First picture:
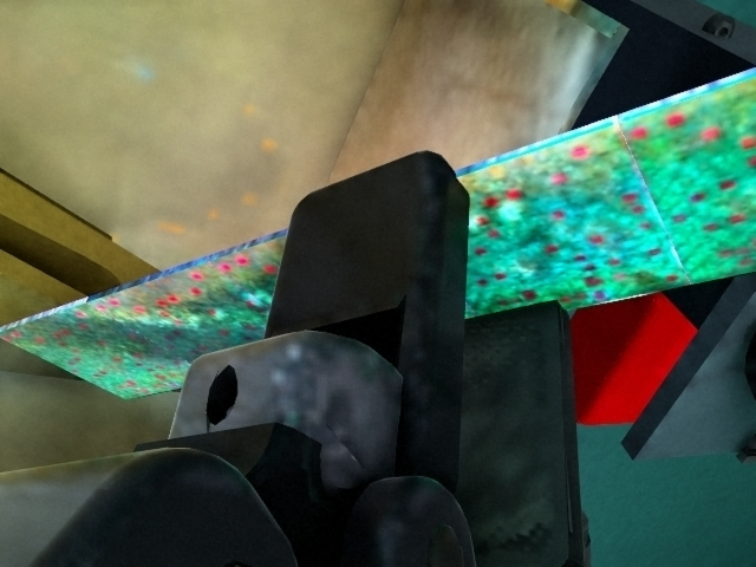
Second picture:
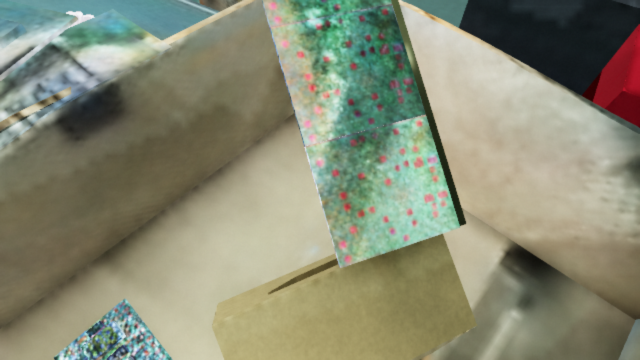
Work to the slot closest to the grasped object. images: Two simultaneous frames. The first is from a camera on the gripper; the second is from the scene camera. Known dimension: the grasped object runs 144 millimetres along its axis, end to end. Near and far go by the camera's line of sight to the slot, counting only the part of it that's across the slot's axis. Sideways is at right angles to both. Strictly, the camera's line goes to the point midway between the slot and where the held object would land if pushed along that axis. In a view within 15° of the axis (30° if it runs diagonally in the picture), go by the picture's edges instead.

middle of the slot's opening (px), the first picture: [39, 249]
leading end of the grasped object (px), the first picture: [73, 364]
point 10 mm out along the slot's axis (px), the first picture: [63, 236]
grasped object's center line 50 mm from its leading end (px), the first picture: [255, 316]
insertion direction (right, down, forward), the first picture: [-0.78, 0.23, 0.58]
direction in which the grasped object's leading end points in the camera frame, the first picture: [-0.83, 0.22, 0.51]
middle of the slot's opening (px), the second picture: [330, 264]
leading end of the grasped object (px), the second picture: [405, 244]
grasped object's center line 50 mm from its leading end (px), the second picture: [345, 44]
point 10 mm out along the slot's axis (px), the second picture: [317, 230]
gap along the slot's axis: 1.6 mm
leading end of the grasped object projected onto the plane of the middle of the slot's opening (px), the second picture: [407, 251]
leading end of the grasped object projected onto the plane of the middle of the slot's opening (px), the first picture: [69, 365]

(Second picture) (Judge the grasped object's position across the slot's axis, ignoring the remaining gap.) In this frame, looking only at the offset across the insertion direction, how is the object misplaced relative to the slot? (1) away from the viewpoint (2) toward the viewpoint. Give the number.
2

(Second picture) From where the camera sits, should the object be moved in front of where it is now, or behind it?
behind

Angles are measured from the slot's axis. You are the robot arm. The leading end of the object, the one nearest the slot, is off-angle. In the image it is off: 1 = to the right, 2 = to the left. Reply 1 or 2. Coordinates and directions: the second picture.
2

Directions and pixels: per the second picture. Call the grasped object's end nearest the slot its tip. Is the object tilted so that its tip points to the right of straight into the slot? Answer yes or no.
no

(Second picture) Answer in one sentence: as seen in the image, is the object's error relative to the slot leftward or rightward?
Its error is rightward.

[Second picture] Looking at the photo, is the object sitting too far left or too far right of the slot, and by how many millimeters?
Too far right, 19.5 mm

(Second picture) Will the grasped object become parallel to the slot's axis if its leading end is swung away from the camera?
yes

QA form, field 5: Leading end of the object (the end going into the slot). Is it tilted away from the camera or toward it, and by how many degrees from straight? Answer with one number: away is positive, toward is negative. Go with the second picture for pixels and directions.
-3.0°

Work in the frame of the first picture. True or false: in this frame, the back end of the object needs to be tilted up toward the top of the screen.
True

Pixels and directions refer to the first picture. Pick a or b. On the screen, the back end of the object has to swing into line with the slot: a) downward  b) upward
b
